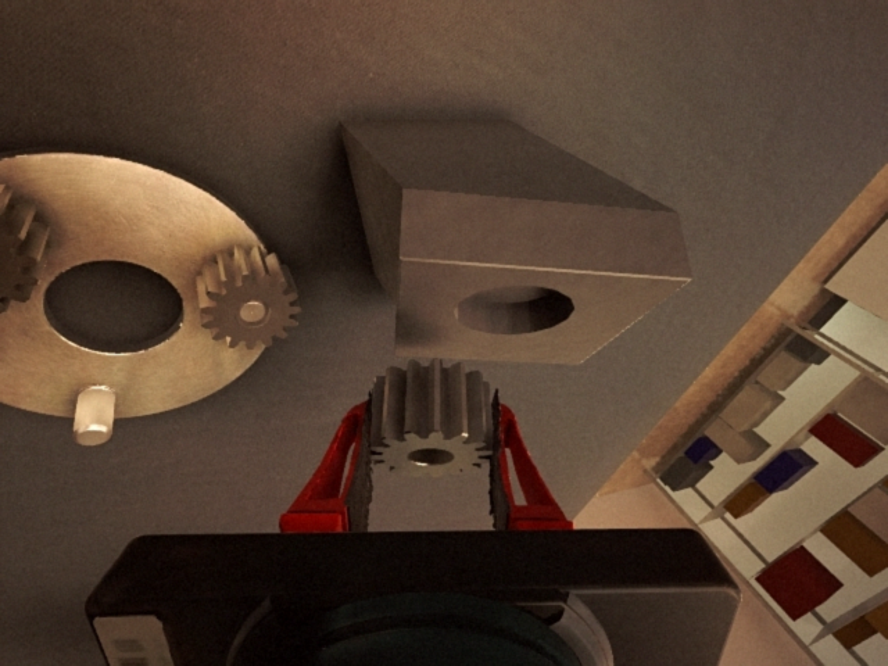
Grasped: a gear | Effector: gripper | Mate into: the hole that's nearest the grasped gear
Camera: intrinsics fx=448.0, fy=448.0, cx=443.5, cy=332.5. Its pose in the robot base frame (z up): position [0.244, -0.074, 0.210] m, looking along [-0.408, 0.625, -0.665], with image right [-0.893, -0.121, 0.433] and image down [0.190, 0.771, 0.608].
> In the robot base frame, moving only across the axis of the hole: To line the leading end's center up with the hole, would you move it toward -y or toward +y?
-y

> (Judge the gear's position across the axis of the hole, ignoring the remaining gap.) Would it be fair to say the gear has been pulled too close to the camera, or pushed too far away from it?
pulled

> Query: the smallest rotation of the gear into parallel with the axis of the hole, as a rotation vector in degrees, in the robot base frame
[-13, -1, 6]

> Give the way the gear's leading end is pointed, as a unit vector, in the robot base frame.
[-0.38, -0.26, -0.89]

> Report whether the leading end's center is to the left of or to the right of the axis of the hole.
left

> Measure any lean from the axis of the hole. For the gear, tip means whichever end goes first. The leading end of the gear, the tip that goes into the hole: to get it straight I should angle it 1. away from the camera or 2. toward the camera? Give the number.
2

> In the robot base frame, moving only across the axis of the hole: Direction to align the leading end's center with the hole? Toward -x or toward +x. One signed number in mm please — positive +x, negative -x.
-28.0
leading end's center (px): [431, 389]
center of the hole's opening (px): [513, 312]
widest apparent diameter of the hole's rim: 119 px
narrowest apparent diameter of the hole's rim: 48 px
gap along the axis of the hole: 30.9 mm
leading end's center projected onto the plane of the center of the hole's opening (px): [432, 311]
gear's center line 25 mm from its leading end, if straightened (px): [429, 460]
